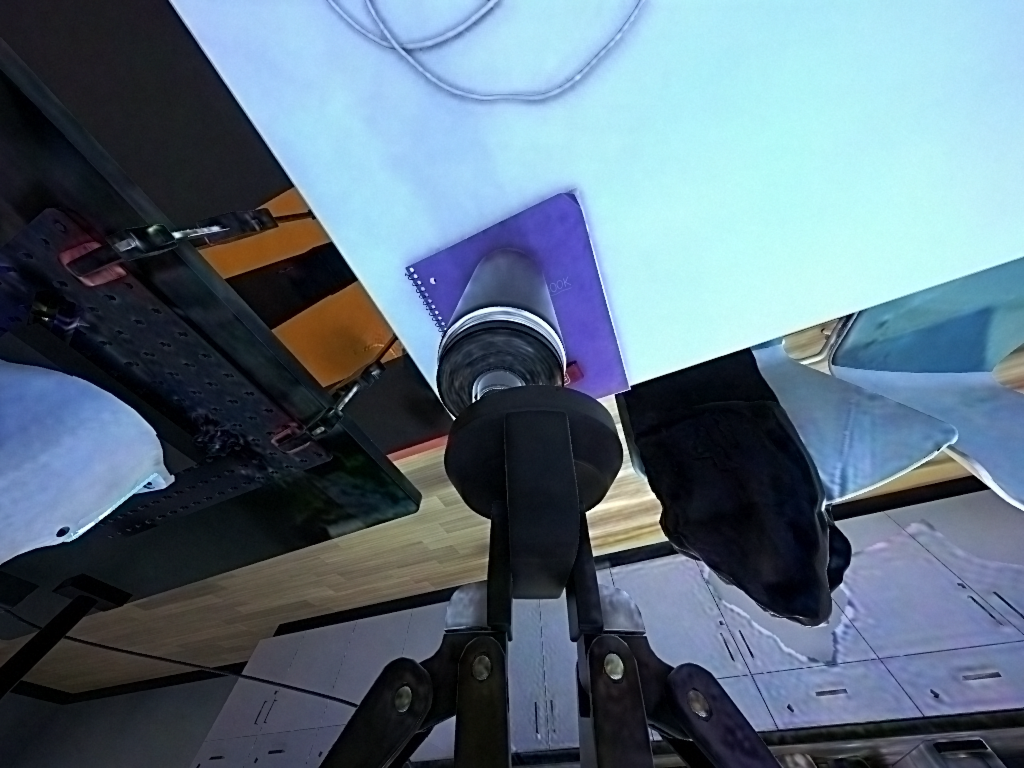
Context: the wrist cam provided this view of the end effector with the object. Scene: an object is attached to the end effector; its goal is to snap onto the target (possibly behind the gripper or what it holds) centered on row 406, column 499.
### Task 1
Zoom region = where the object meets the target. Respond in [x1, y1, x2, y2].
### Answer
[340, 310, 670, 640]
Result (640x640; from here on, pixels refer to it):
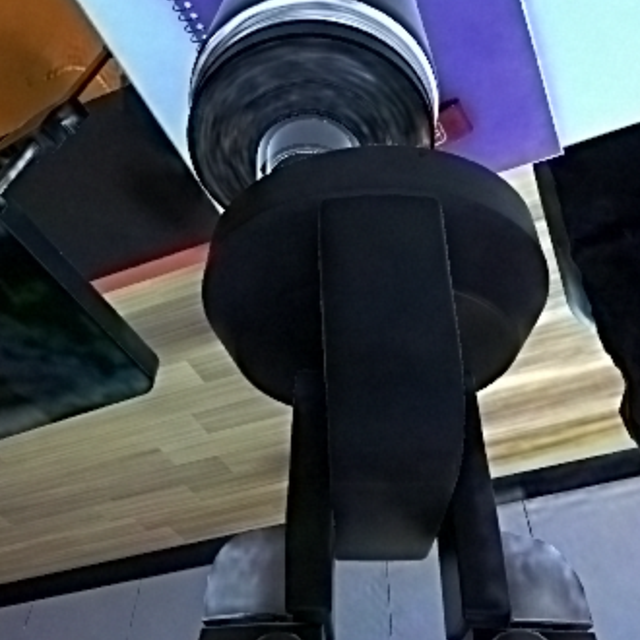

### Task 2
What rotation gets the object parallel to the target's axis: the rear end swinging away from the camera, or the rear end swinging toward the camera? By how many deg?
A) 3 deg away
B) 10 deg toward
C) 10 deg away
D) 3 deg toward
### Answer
B

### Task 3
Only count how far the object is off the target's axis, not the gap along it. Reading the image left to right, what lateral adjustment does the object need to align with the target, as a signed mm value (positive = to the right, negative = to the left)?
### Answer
-16.4 mm

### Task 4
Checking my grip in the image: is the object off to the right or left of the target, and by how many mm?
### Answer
Right, 16.4 mm

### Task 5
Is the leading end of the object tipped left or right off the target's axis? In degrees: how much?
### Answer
Left, 1 deg

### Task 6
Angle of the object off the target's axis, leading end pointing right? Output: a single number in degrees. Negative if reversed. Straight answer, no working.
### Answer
-1
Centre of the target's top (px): [308, 187]
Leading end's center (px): [371, 261]
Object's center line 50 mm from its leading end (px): [386, 492]
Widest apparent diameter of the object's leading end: 325 px
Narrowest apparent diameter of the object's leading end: 200 px
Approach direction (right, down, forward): [0.01, -0.54, 0.84]
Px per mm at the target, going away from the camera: 2.9
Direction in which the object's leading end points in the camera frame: [-0.01, -0.67, 0.74]
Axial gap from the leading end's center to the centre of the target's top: 27.9 mm
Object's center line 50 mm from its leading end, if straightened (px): [383, 470]
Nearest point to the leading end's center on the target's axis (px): [302, 258]
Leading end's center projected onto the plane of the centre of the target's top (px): [367, 190]
